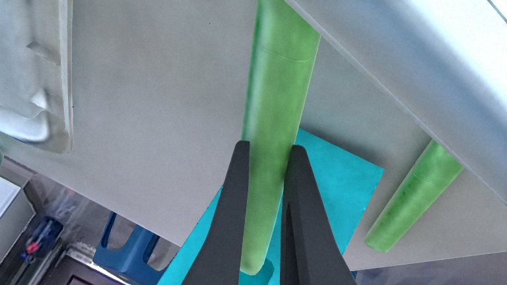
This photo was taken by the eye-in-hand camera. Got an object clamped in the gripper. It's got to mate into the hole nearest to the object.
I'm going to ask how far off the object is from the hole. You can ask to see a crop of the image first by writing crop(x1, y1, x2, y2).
crop(220, 165, 340, 285)
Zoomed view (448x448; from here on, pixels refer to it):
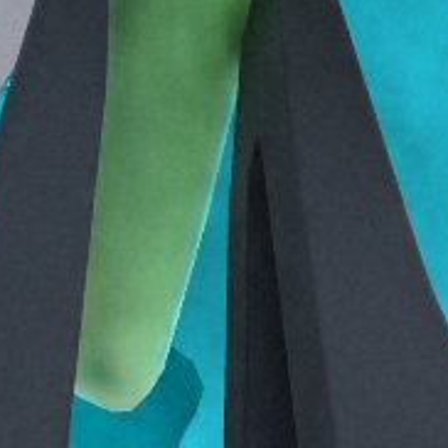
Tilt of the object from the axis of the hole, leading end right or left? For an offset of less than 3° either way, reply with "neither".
Left
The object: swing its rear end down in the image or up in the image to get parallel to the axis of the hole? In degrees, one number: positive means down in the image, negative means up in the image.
13
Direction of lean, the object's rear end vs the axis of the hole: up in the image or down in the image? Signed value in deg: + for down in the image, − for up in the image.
-13
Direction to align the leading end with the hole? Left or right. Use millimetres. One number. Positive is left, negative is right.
-2
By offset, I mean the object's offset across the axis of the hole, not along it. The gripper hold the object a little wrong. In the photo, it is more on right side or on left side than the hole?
Left side
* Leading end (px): [95, 367]
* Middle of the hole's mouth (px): [110, 387]
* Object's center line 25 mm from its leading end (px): [118, 244]
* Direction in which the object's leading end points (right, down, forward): [-0.10, 0.67, 0.74]
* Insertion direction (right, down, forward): [0.00, 0.48, 0.88]
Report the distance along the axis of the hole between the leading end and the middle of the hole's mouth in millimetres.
Unclear from nearly end-on: roughly 0 to 21 mm. A side view would settle it.
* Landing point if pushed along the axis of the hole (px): [97, 385]
